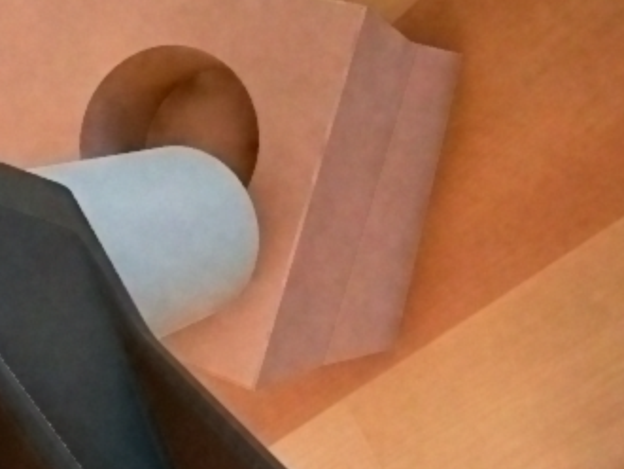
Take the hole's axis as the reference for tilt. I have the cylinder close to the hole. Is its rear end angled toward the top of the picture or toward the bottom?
Bottom
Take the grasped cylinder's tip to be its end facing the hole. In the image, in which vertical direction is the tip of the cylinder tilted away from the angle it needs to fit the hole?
Up
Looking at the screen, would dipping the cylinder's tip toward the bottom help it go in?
Yes
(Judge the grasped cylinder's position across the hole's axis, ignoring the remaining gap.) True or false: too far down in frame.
True
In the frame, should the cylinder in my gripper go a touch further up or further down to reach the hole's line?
up
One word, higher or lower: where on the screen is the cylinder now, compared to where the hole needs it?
lower
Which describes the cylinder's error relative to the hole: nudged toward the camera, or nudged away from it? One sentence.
It's nudged toward the camera.
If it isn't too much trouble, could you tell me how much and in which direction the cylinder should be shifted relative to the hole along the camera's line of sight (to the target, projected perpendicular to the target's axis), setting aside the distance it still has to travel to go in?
5.6 mm away from the camera
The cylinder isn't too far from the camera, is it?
No, it isn't.
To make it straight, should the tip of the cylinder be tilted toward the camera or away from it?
The tip should be tilted 5° away from the camera.
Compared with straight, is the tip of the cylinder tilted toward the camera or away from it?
The tip is tilted 5° toward the camera.
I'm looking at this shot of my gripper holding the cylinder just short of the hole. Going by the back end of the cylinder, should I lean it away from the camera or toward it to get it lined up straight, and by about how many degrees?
Toward the camera, 5°
